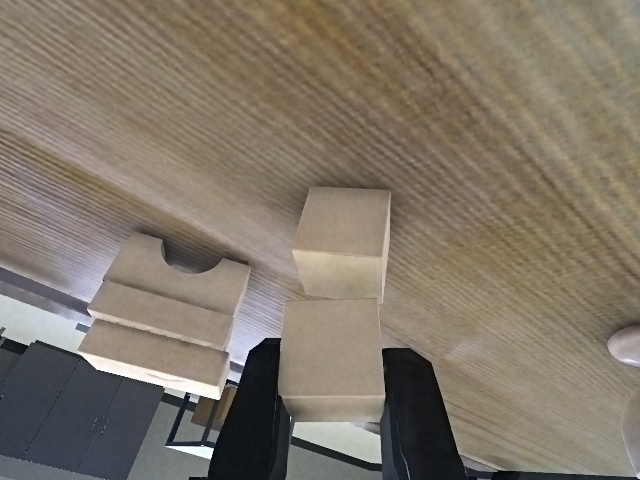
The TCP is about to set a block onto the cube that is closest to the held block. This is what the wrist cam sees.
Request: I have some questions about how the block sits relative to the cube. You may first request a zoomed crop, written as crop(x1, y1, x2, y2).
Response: crop(210, 200, 450, 440)
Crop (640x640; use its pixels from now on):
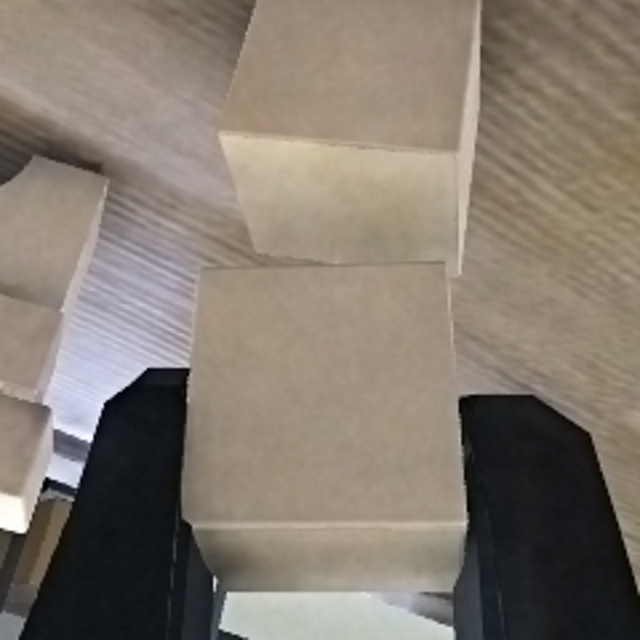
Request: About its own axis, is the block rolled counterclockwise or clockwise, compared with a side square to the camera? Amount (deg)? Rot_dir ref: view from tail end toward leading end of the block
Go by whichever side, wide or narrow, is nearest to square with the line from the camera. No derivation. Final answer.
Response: 5 degrees counterclockwise
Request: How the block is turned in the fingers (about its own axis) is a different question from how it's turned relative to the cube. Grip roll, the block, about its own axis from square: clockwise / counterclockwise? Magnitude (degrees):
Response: 5 degrees counterclockwise
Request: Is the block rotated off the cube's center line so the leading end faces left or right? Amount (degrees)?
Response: 10 degrees left
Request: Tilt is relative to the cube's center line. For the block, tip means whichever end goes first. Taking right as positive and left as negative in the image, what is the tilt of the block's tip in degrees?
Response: -10°
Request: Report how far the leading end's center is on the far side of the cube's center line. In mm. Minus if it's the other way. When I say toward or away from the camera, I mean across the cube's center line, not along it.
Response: 4.9
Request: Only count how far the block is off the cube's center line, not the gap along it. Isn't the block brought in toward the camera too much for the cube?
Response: No
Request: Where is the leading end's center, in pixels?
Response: (330, 314)
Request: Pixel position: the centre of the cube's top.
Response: (344, 211)
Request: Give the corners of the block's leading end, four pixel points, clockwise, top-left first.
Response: (197, 263), (446, 254), (445, 357), (236, 362)
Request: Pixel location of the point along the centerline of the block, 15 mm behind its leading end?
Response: (330, 431)
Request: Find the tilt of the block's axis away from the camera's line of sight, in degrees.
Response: 64
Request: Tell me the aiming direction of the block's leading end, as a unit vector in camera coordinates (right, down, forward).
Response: [0.03, -0.80, 0.60]
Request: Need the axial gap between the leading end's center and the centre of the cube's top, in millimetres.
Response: 12.3
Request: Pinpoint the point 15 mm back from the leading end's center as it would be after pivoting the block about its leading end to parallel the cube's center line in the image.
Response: (309, 429)
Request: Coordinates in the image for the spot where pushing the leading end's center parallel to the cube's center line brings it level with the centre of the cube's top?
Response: (346, 230)
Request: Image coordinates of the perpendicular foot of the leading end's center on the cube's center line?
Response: (328, 296)
